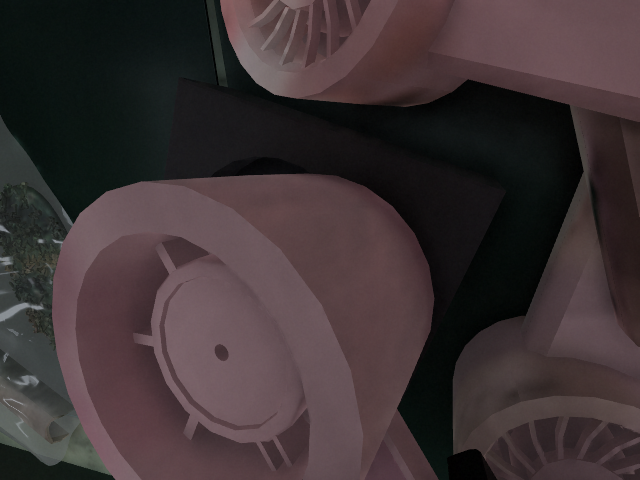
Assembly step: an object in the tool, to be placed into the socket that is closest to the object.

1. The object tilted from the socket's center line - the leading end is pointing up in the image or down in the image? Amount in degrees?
3° down
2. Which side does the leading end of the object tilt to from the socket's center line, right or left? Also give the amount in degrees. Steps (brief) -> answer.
Leading end at [316, 289]
30 mm back along its center line: [246, 336]
If it were straight, that would be at [261, 347]
The difference has a component of 16.2 px left
At about 4.7 px/mm, that's 16.2 / 4.7 = 3.4 mm
Its back end leans asin(3.4 / 30) = 7° that way, so its leading end points right
Answer: 7° right
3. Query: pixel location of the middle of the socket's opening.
[265, 253]
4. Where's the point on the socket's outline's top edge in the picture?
[261, 156]
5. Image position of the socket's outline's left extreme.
[187, 244]
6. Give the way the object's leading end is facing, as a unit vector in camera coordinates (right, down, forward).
[0.45, -0.19, 0.88]
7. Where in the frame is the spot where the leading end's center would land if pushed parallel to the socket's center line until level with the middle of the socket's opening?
[340, 264]
